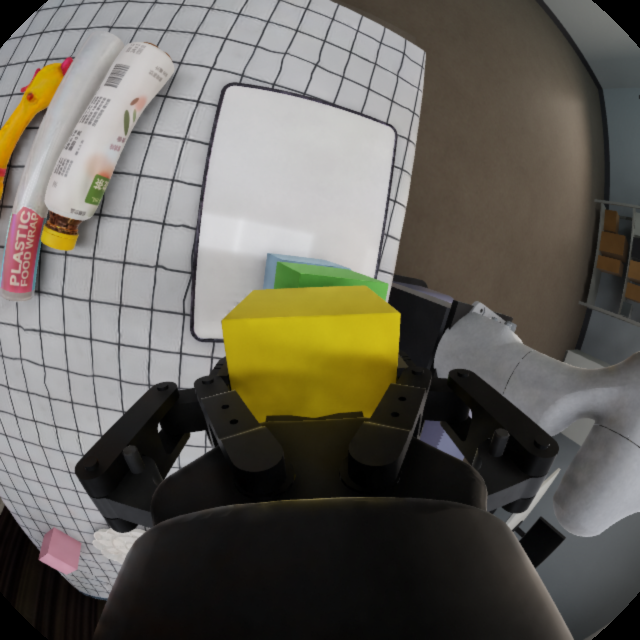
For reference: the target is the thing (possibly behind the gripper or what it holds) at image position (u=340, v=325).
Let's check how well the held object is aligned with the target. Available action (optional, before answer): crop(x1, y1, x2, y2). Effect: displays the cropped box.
crop(120, 160, 470, 510)
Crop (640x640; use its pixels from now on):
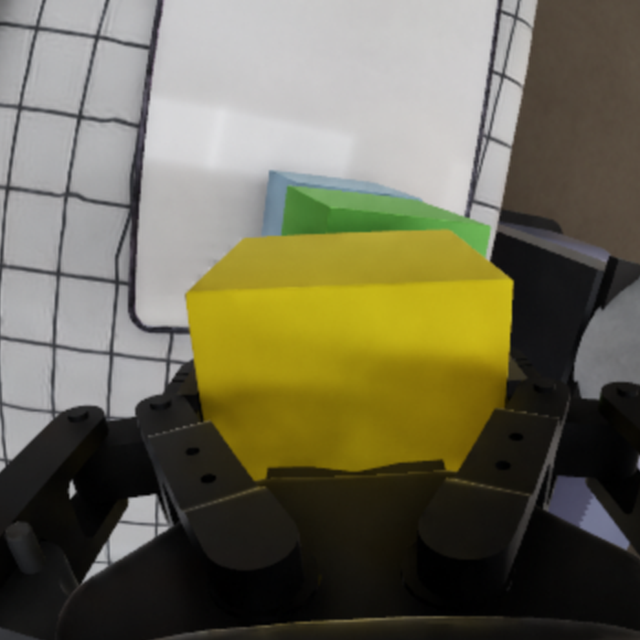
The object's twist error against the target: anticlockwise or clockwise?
The twist error is anticlockwise.
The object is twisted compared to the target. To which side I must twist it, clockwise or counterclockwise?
Clockwise
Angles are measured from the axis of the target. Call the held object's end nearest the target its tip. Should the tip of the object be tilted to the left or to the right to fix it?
The tip should be tilted to the left.
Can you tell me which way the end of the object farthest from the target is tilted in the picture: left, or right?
Left
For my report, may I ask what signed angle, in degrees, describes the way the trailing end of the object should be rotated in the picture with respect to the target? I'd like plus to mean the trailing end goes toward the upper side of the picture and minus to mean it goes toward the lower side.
-3°
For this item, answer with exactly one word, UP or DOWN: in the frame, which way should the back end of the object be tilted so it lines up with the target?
DOWN
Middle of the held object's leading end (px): [350, 331]
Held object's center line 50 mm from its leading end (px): [353, 395]
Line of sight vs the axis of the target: 32°
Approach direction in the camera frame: [-0.36, -0.30, 0.88]
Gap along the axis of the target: 17.3 mm
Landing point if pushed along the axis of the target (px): [335, 314]
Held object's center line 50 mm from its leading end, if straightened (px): [412, 398]
